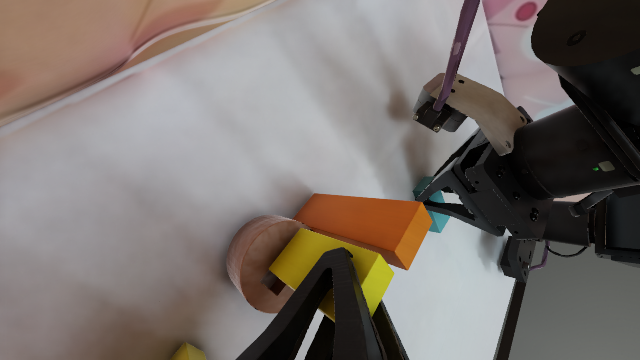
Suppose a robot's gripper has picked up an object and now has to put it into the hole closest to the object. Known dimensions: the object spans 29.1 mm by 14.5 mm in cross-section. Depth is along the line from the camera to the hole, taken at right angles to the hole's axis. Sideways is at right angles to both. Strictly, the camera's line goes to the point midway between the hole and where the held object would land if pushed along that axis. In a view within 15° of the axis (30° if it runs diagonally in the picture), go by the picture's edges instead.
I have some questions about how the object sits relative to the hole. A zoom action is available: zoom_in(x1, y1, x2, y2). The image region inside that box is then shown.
zoom_in(210, 150, 420, 360)
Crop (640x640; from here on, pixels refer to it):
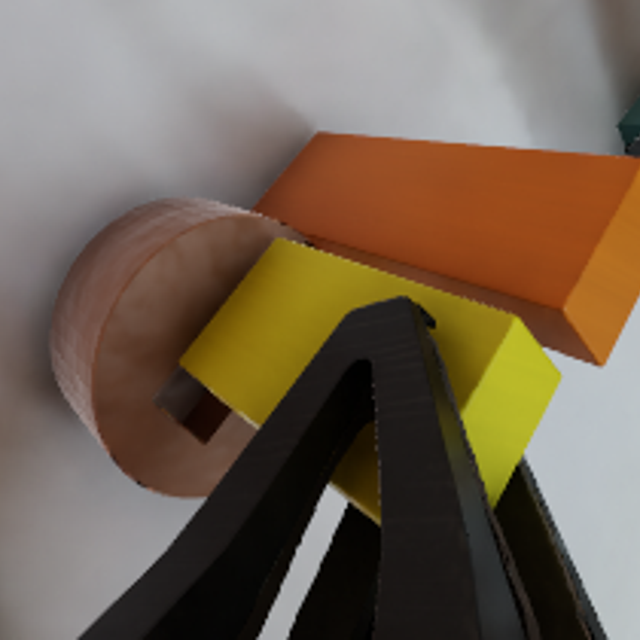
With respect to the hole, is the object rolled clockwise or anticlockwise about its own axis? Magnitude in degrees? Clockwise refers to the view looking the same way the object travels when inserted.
1.1° anticlockwise
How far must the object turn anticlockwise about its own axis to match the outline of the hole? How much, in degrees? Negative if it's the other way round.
-1.1
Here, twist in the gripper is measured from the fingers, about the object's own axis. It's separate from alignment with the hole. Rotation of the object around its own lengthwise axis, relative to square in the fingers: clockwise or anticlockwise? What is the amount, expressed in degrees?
0.3° clockwise
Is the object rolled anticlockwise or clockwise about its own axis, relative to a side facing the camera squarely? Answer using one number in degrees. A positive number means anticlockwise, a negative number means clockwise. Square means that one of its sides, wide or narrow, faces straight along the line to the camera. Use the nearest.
-12.6
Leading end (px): (252, 318)
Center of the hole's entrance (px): (232, 354)
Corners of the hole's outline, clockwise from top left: (259, 266), (304, 314), (204, 446), (150, 399)
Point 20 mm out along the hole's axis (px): (288, 390)
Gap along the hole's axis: 0.9 mm
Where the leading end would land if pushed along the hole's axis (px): (249, 316)
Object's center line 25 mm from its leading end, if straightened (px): (326, 358)
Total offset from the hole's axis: 7.4 mm
